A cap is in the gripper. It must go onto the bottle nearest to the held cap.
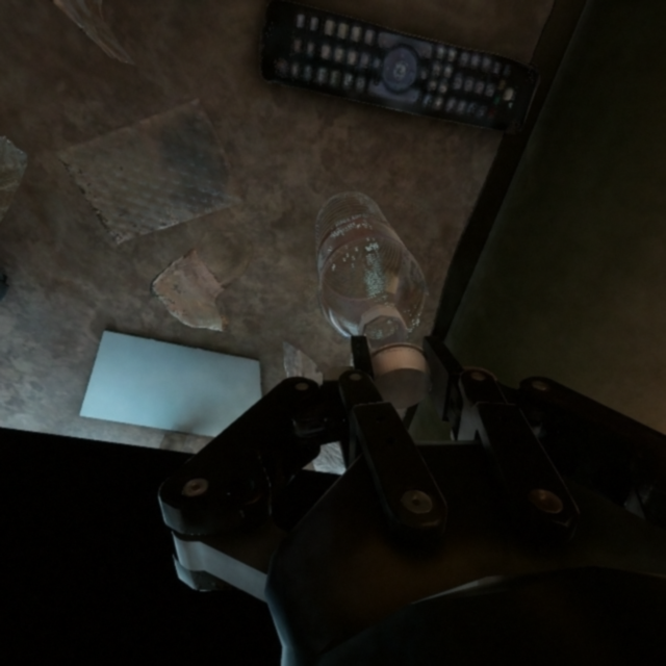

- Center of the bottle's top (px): (383, 335)
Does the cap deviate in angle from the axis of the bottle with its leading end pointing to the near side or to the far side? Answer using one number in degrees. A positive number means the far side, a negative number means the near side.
-7
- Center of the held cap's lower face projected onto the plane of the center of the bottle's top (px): (384, 334)
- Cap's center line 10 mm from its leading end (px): (399, 383)
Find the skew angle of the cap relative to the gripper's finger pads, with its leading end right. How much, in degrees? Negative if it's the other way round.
-4
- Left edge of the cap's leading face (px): (362, 375)
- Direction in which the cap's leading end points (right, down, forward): [-0.07, -0.64, 0.76]
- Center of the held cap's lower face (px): (395, 366)
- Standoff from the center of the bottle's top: 27.1 mm
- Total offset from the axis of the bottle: 0.7 mm
